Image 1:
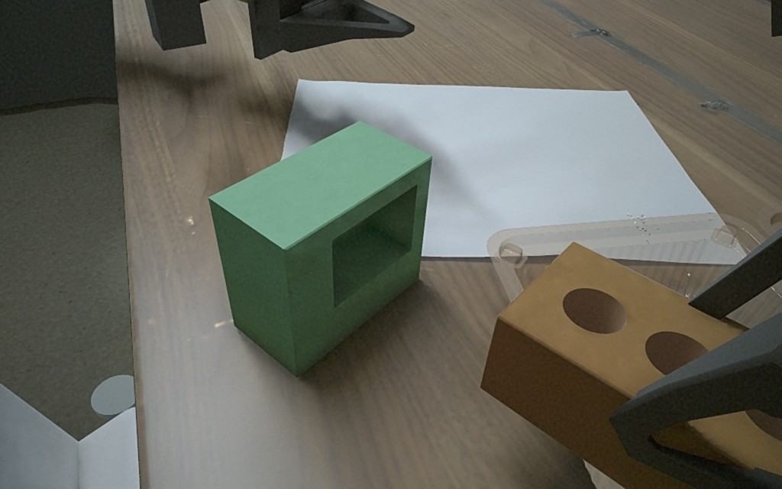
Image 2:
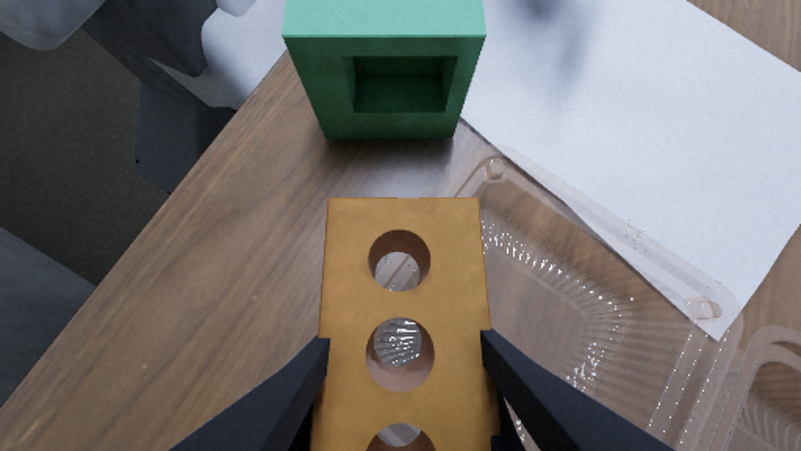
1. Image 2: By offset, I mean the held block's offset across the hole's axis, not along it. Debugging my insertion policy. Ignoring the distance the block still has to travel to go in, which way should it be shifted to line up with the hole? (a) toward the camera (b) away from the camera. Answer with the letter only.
b
